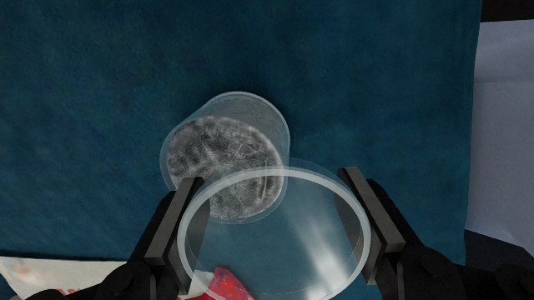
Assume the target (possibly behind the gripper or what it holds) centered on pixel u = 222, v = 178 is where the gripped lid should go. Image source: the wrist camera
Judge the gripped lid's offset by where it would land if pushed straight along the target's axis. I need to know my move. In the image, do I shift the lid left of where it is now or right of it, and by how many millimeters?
Left of it, 25.3 mm
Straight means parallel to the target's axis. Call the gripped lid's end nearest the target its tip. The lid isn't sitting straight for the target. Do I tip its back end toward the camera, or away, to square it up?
Away
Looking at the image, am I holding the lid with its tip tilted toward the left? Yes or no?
Yes
